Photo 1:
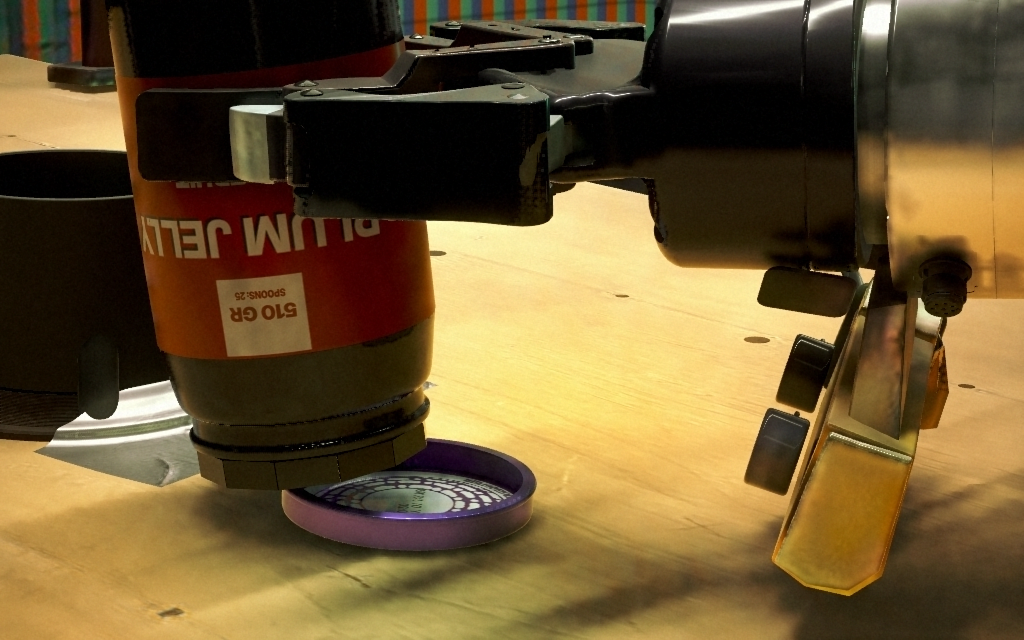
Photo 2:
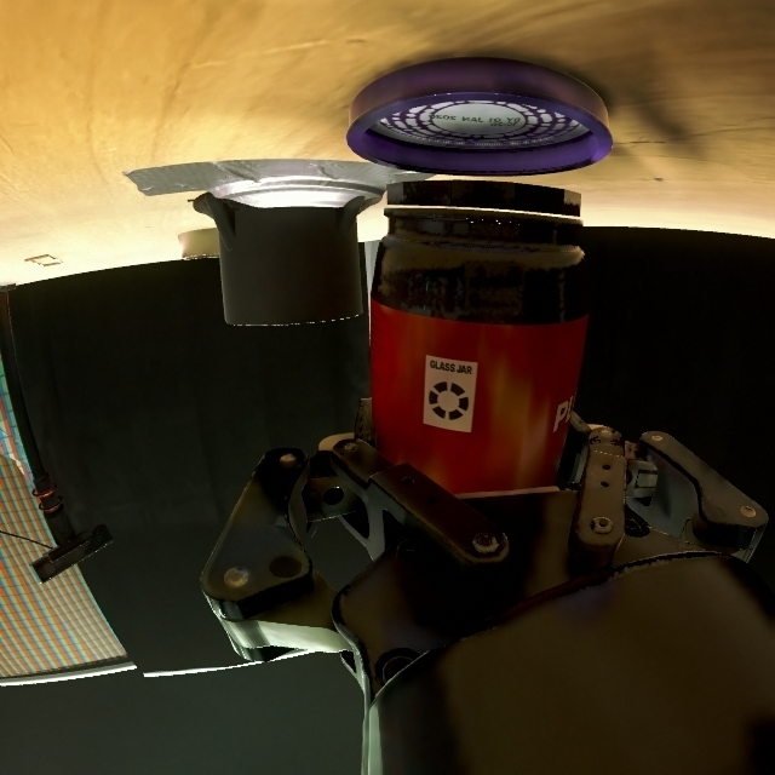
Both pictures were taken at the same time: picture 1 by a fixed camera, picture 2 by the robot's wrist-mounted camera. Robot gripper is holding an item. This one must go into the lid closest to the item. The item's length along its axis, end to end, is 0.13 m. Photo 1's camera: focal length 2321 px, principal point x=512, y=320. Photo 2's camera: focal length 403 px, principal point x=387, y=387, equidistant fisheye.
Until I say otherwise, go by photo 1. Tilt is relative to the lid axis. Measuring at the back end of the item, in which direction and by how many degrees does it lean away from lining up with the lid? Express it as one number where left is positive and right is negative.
+8.0°
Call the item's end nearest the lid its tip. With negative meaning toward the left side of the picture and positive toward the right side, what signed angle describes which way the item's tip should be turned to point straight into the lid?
-8.0°
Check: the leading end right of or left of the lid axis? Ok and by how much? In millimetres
24.2 mm left
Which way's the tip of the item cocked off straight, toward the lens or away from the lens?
Toward
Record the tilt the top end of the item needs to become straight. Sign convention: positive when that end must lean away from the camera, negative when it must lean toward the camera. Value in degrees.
-2.5°
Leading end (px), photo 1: x=315, y=455
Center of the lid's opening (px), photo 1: x=408, y=476
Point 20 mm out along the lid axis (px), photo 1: x=410, y=402
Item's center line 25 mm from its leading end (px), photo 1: x=302, y=361
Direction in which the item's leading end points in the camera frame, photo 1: [0.11, 0.97, 0.22]
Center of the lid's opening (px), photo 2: x=479, y=145
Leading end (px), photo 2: x=484, y=184
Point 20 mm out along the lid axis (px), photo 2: x=481, y=220
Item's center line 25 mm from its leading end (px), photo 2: x=481, y=262
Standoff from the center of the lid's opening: 5.6 mm
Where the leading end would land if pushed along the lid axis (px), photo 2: x=483, y=167
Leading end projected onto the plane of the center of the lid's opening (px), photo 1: x=315, y=475
